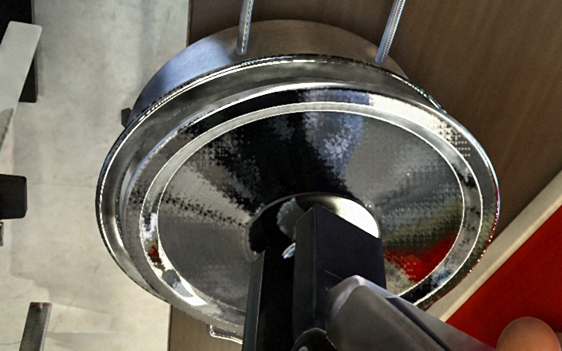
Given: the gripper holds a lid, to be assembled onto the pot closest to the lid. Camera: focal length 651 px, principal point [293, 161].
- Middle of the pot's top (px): [287, 214]
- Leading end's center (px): [311, 229]
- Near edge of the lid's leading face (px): [286, 79]
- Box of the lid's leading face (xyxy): [123, 76, 497, 333]
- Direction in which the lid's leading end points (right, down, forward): [-0.05, -0.67, 0.74]
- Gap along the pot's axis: 6.5 mm
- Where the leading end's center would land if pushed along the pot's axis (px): [307, 211]
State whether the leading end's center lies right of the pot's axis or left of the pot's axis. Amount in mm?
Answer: Right, 5.6 mm
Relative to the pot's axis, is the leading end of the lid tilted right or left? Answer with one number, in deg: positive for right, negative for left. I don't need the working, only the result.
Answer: +5
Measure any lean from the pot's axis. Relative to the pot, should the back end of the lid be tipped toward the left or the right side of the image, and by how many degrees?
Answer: Toward the right side, 5 degrees
